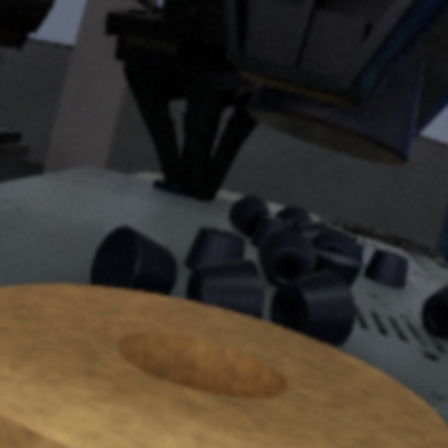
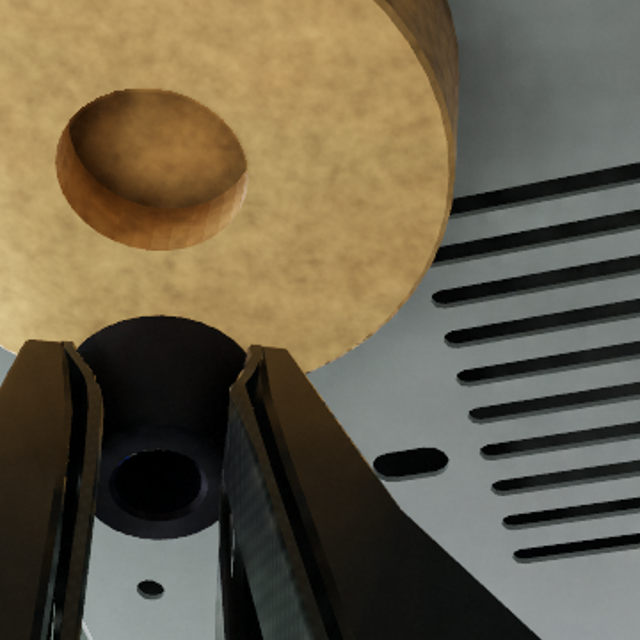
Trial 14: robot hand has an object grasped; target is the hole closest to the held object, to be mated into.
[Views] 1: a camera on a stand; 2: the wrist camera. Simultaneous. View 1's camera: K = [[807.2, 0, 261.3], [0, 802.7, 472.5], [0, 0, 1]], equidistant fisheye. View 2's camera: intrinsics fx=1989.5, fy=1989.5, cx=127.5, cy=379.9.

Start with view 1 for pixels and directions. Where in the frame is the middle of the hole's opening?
(202, 363)
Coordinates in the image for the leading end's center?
(326, 138)
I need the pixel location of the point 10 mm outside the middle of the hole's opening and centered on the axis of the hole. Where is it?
(225, 278)
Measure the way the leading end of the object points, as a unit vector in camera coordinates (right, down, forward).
[-0.31, 0.91, 0.28]
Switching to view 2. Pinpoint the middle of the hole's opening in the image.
(151, 171)
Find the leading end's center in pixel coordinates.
(160, 390)
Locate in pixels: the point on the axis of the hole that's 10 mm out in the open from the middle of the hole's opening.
(136, 229)
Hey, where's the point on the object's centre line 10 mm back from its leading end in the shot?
(158, 464)
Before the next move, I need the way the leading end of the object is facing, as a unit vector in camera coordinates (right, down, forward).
[0.03, -0.65, 0.76]
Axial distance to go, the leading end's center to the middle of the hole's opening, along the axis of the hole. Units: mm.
27.6 mm
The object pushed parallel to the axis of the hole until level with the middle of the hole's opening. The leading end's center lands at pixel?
(197, 216)
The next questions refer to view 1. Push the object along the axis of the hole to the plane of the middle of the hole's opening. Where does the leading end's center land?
(258, 370)
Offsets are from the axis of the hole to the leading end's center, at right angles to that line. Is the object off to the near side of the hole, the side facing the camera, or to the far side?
far
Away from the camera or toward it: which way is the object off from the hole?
away
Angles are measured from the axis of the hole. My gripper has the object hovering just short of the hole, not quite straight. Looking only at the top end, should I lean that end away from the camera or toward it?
Toward the camera.
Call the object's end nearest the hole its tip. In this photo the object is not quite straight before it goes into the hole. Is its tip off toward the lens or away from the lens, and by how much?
Toward the lens, 7°
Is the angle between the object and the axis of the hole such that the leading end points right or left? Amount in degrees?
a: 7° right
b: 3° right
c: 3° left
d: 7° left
c
